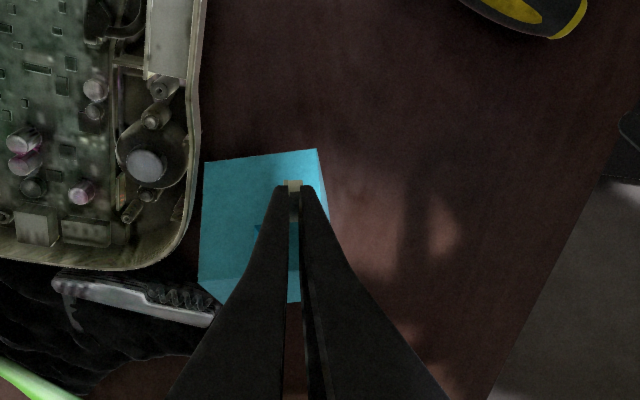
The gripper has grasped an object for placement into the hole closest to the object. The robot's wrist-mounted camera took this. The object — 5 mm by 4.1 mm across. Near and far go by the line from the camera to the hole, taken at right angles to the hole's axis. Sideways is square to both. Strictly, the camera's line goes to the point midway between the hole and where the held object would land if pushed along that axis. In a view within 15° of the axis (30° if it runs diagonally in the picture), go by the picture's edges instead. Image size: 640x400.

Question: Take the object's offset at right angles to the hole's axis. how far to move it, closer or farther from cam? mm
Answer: farther, 4.6 mm
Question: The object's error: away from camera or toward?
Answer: Toward the camera.
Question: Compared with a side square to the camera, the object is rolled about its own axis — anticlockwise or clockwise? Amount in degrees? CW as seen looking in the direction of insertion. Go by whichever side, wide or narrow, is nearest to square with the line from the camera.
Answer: anticlockwise, 8°
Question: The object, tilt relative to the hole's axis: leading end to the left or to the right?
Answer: left
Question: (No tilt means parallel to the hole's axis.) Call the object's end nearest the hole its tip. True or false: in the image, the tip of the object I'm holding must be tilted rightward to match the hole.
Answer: True
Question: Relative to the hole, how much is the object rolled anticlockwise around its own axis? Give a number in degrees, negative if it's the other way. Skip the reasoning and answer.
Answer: 3
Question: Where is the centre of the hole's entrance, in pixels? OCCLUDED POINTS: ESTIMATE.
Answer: [269, 235]
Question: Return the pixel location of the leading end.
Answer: [292, 217]
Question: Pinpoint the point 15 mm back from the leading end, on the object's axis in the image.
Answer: [293, 191]
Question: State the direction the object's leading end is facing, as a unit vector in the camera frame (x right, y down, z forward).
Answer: [-0.08, 0.50, 0.86]
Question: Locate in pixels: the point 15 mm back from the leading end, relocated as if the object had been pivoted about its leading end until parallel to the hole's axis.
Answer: [282, 192]
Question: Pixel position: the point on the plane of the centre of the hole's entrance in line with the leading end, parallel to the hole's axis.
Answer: [299, 236]
